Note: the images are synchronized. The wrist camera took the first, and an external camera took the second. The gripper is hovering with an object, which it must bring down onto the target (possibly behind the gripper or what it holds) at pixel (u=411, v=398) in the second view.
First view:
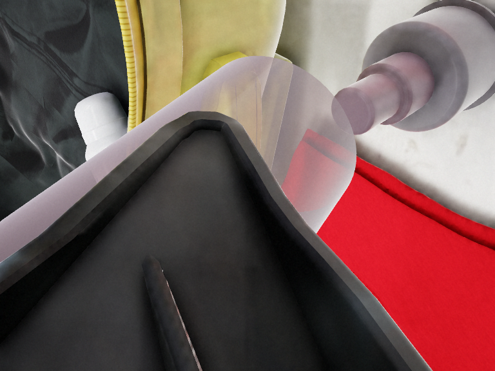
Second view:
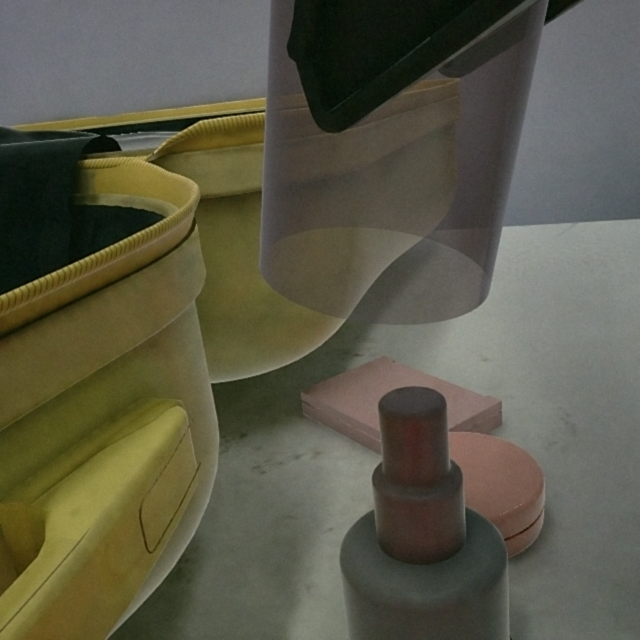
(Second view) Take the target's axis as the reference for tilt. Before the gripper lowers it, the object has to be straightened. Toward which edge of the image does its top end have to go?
Left
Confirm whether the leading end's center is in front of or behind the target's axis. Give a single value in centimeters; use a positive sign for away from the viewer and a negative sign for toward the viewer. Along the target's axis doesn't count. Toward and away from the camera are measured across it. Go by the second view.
0.0
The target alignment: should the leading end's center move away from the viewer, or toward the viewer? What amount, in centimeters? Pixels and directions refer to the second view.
0.0 cm
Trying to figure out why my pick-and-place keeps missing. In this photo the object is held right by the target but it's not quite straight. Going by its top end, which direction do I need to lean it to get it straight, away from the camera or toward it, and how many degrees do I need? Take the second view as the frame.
Away from the camera, 7°
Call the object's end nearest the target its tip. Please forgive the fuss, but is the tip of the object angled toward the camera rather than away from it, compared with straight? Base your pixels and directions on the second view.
No
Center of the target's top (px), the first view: [350, 112]
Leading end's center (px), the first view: [272, 140]
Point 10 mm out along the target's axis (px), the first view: [333, 122]
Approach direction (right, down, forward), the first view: [0.66, -0.39, 0.64]
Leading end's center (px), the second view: [374, 269]
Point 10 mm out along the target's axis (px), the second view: [409, 359]
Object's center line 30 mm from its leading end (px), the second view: [390, 132]
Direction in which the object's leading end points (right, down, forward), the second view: [-0.07, 0.88, 0.47]
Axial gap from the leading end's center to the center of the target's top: 3.2 cm
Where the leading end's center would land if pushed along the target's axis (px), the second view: [384, 399]
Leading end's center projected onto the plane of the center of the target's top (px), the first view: [334, 107]
